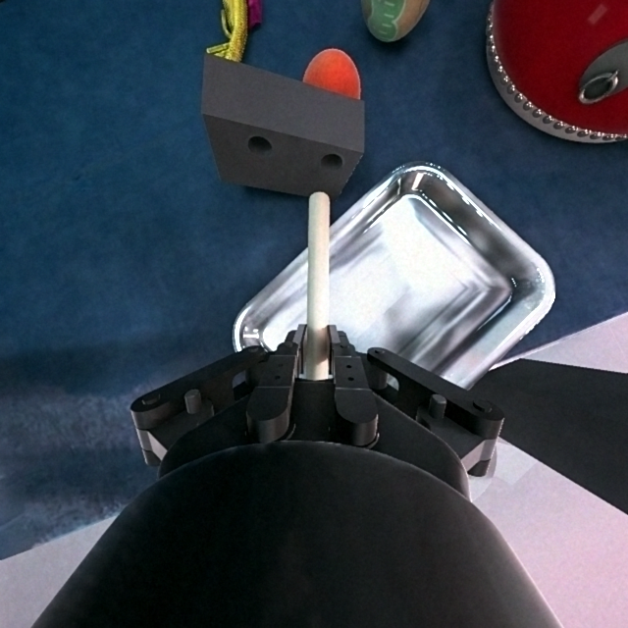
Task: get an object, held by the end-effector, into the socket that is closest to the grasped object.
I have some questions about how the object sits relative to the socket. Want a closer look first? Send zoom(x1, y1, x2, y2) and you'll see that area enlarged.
zoom(250, 130, 390, 270)
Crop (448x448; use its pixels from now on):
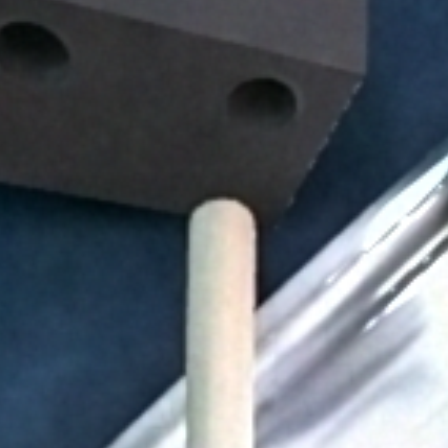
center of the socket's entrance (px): (261, 106)

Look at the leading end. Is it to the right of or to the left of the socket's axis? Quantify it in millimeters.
9.3 mm left

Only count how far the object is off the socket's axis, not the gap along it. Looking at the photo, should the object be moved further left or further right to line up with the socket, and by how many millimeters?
Further right, 9.3 mm

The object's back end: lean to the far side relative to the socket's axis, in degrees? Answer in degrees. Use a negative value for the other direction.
-1

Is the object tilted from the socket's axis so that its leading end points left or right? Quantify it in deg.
0 deg

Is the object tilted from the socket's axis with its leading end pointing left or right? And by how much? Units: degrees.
0 deg

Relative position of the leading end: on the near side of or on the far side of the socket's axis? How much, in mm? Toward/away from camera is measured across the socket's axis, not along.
7.3 mm to the far side

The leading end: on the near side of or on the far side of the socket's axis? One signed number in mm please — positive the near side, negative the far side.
-7.3
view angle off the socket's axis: 50 deg
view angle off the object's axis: 55 deg
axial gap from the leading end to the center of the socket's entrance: 23.0 mm
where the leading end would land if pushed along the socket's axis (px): (223, 129)
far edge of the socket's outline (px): (259, 133)
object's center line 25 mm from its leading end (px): (220, 306)
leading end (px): (222, 214)
